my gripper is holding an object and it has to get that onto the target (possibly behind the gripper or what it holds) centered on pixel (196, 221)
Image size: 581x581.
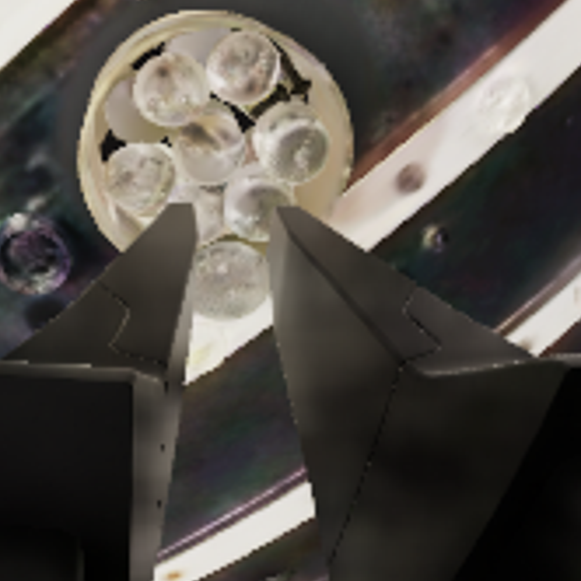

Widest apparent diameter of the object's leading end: 91 px
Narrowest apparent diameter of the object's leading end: 74 px
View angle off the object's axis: 35°
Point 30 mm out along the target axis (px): [217, 294]
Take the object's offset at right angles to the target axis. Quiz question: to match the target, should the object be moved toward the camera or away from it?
Away from it
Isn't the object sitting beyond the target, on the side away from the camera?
No
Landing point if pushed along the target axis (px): [202, 204]
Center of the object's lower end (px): [226, 279]
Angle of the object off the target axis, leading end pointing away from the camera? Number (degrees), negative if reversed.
-2
